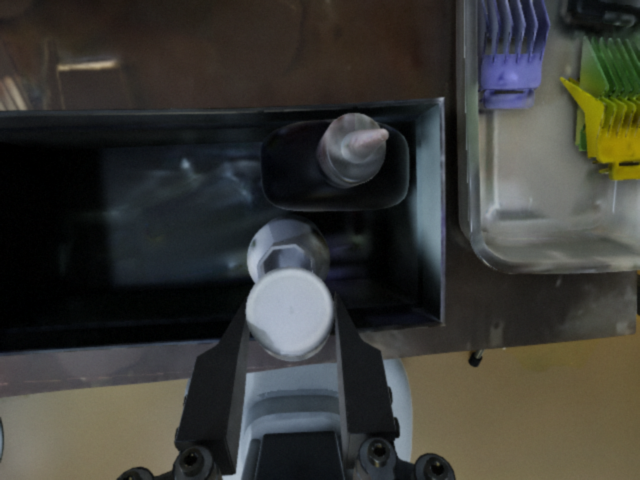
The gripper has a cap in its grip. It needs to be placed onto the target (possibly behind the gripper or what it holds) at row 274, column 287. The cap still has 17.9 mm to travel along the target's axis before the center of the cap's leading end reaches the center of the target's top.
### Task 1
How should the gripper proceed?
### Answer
Swing the cap's back end 28° toward the bottom of the picture, pivoting on its leading end. Move the cap 2.3 mm to the left and 14.6 mm toward the top of the picture. Then slide it straight on.
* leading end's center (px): [292, 319]
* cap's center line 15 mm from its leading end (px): [291, 312]
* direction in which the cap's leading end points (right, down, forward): [-0.05, 0.36, 0.93]
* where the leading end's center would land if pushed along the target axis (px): [292, 306]
